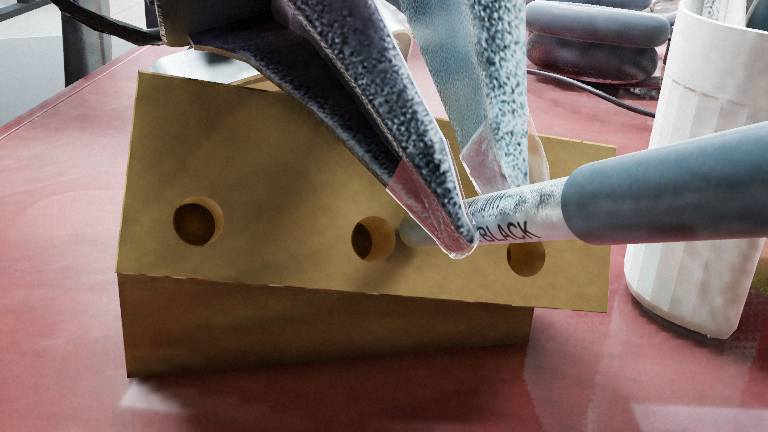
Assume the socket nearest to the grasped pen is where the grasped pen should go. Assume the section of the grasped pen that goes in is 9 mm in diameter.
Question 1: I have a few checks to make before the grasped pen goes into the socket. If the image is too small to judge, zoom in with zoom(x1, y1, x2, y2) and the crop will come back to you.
zoom(300, 120, 490, 310)
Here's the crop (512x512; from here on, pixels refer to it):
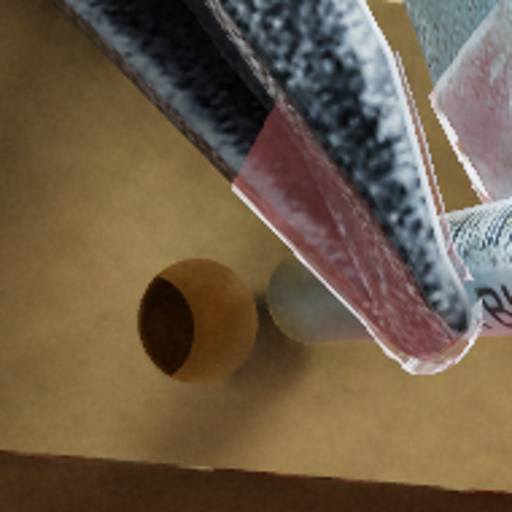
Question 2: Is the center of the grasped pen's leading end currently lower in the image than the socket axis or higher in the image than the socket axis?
Higher
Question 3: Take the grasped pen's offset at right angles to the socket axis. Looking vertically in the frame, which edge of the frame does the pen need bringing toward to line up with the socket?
The bottom edge
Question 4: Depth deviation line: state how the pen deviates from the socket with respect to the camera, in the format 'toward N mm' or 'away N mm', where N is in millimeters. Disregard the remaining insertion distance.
away 10 mm
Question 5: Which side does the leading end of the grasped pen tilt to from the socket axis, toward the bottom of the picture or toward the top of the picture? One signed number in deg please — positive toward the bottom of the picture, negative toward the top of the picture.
0
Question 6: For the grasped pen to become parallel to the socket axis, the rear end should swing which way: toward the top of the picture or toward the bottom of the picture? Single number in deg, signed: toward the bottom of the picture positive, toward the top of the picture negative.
0
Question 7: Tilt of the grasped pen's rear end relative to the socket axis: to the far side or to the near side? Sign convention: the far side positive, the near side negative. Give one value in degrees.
-1
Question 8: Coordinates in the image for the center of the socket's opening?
[198, 321]
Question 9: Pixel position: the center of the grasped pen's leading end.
[310, 295]
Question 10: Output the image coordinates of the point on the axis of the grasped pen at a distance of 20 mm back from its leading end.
[394, 284]
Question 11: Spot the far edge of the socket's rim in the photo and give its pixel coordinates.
[257, 313]
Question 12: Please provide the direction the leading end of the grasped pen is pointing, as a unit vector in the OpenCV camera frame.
[-0.29, 0.06, 0.95]
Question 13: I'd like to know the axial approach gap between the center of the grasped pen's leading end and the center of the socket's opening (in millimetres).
2
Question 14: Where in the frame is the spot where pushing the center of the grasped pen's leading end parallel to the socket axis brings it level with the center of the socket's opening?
[302, 297]
